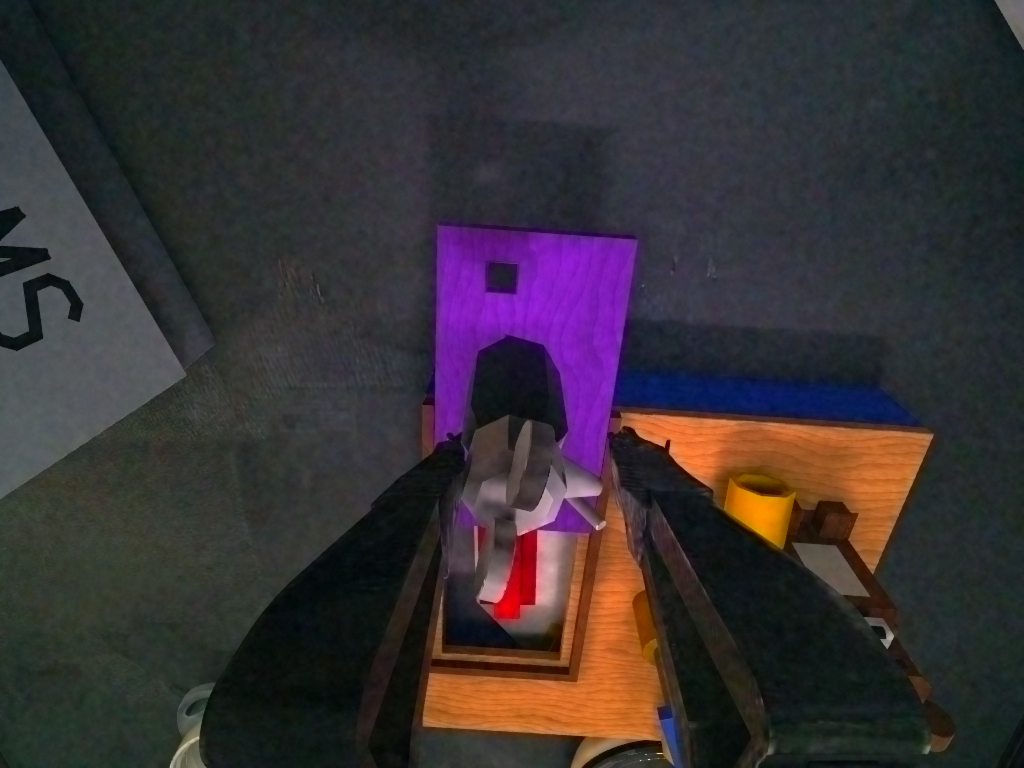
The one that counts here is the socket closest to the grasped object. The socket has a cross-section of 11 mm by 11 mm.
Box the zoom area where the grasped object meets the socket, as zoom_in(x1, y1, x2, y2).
zoom_in(400, 240, 600, 440)
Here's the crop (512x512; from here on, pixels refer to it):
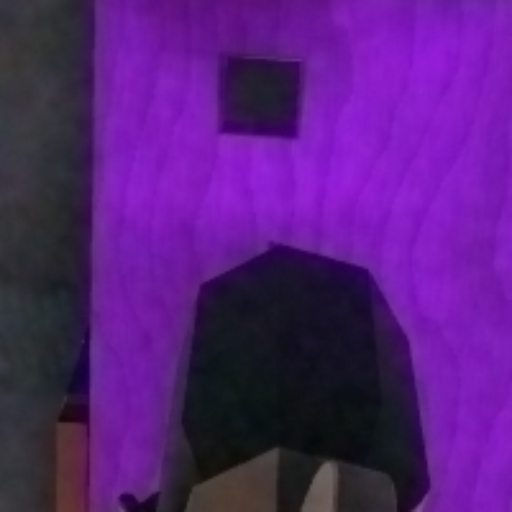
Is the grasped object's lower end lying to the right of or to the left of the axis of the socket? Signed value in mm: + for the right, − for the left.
6
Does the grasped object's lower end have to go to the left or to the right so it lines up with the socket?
left
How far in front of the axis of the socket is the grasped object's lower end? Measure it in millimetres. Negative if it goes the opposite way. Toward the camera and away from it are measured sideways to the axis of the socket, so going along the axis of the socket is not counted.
-15
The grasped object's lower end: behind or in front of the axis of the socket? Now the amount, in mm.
behind, 15 mm
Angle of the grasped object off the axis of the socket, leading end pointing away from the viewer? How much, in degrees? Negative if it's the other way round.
-0.6
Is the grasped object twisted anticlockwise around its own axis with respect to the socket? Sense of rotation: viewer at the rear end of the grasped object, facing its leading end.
no
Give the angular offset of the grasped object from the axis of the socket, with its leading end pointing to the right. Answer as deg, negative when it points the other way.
-0.8
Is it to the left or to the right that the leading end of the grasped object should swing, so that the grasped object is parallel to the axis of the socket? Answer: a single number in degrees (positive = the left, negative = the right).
-0.8
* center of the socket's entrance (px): (261,98)
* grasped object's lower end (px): (293,272)
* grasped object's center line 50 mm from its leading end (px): (292,459)
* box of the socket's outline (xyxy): [219, 55, 304, 139]
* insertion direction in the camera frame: [0.02, -0.44, 0.90]
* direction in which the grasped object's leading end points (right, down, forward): [0.01, -0.45, 0.89]
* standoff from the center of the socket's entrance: 28 mm
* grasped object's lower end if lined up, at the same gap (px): (253,160)
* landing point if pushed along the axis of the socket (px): (295,199)
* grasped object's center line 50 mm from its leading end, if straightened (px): (286,454)
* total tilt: 1.0°
